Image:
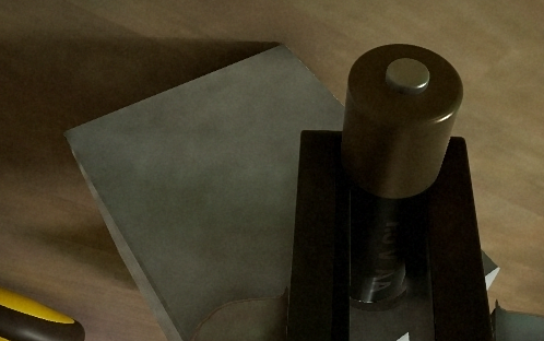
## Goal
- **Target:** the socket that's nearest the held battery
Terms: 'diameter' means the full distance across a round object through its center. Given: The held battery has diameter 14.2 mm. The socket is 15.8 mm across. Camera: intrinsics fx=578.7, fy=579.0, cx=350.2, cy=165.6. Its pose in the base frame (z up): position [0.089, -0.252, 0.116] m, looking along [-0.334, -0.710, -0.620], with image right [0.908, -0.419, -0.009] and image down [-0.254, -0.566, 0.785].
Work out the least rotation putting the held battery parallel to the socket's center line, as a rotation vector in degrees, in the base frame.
[-1, 0, 0]
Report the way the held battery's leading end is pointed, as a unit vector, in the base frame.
[-0.49, -0.87, -0.01]
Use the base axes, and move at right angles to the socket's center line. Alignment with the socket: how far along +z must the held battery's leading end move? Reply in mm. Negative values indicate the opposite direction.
-1.6
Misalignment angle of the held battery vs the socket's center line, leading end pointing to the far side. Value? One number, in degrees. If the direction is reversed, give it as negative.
1
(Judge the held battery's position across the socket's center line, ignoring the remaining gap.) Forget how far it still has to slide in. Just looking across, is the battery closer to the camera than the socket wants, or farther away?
closer
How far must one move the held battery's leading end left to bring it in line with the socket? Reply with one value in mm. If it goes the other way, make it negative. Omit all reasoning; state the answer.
-0.8
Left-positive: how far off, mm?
0.8 mm
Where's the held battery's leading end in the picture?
(366, 269)
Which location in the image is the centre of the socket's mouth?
(372, 264)
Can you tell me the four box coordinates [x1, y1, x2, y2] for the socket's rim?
[330, 228, 413, 302]
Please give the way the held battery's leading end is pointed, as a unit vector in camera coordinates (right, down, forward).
[-0.08, 0.61, 0.79]
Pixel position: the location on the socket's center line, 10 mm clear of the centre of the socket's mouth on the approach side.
(378, 236)
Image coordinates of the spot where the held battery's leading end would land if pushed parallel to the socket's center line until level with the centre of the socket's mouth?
(366, 271)
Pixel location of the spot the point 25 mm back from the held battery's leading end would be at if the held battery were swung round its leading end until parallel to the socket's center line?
(382, 192)
